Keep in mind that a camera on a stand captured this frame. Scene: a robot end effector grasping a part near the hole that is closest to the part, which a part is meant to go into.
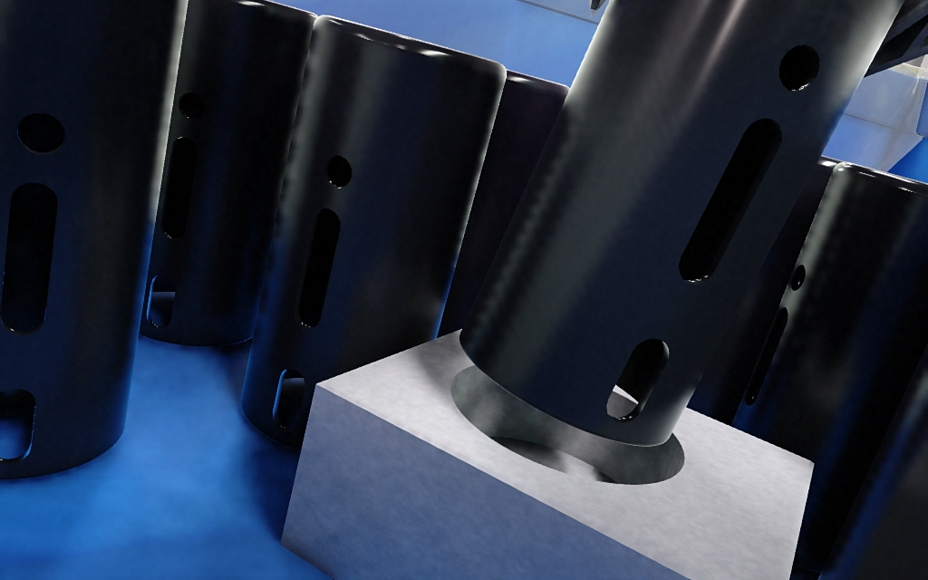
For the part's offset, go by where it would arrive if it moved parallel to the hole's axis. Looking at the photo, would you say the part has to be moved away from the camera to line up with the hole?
Yes

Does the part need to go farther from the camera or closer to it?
Farther from the camera, by 1.0 mm.

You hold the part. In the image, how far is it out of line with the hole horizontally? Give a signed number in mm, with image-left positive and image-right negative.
+3.2 mm

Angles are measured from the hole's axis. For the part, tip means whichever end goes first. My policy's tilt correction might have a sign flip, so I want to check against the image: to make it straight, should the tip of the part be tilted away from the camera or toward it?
The tip should be tilted away from the camera.

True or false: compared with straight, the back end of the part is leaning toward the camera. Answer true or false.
false

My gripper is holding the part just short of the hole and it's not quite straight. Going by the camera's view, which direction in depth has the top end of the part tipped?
Away from the camera

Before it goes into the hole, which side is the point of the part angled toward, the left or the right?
It's angled toward the left.
